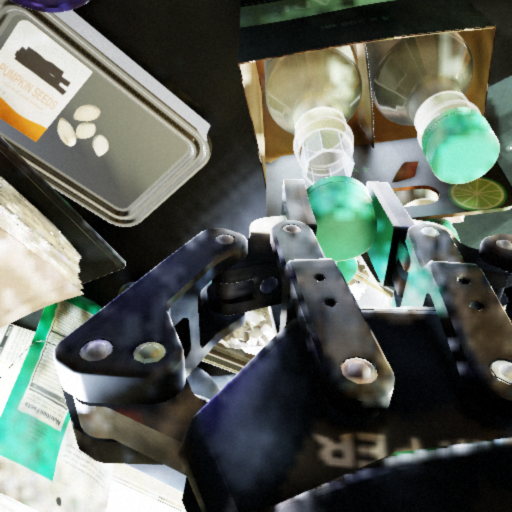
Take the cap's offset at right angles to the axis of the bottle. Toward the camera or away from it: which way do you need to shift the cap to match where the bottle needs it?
Away

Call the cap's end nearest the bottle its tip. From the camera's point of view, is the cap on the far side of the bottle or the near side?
The near side

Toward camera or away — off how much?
2.3 mm toward the camera.
